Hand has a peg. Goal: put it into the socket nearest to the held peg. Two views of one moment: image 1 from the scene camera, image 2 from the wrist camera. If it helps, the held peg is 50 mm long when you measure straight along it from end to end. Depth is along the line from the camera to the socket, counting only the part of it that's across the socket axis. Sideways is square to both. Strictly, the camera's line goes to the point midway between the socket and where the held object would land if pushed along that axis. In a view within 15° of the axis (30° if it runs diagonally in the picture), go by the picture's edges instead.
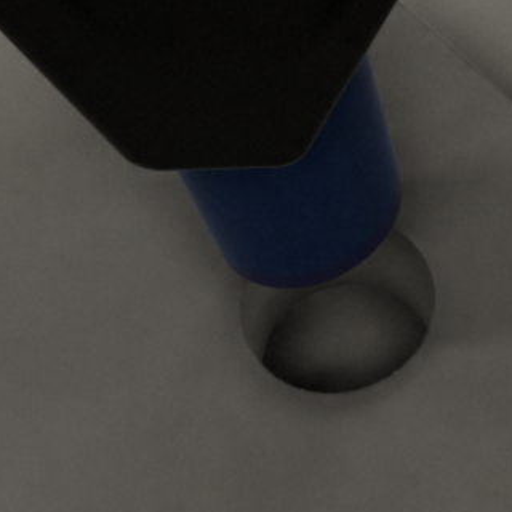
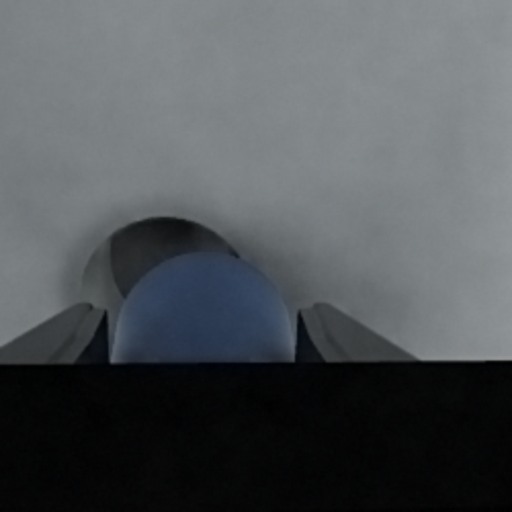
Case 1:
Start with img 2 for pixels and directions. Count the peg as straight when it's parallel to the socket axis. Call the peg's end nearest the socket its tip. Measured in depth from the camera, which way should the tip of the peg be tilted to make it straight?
Toward the camera

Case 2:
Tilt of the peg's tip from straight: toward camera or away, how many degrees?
Away, 8°

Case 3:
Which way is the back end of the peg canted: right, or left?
It's canted right.

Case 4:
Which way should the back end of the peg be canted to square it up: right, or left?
It should be canted left.

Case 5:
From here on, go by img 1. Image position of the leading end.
(306, 208)

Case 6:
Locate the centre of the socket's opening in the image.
(335, 302)

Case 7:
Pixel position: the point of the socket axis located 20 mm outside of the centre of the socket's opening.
(313, 184)

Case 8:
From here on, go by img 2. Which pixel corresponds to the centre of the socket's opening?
(166, 301)

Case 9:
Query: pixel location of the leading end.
(204, 335)

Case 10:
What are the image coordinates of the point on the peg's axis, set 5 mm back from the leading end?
(203, 350)

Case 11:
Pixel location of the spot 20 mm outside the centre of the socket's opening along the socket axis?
(124, 379)

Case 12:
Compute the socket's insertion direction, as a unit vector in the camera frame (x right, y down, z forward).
[0.02, -0.16, 0.99]

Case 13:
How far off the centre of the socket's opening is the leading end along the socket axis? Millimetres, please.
8.4 mm

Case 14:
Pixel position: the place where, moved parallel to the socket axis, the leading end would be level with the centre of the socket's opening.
(218, 304)

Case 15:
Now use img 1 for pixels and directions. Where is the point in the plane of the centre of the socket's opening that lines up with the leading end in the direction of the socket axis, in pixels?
(316, 255)

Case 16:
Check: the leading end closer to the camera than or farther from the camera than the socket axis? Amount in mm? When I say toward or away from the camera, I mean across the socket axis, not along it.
Farther, 5.0 mm

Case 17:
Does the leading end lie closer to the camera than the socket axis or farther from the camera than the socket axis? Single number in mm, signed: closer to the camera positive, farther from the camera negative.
-5.0

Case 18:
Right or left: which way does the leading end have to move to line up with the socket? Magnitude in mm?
Right, 0.9 mm
